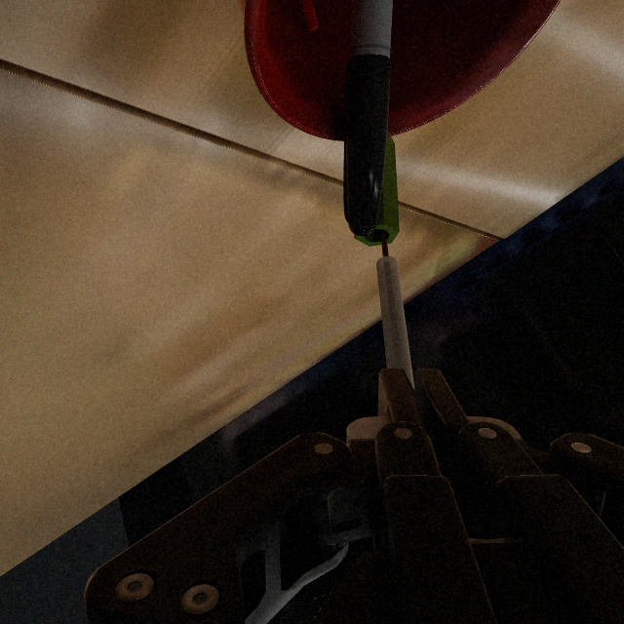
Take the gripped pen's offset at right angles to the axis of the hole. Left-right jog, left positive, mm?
2.7 mm
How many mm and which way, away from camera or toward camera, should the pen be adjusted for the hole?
5.6 mm away from the camera.
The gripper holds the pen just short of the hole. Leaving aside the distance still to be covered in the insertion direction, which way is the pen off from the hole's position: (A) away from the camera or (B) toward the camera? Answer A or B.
B
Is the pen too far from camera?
No
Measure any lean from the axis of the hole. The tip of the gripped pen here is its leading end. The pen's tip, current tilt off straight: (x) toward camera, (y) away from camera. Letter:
y
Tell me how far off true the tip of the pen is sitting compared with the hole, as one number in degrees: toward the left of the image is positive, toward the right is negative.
3°
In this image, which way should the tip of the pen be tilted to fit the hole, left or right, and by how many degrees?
Right, 3 degrees
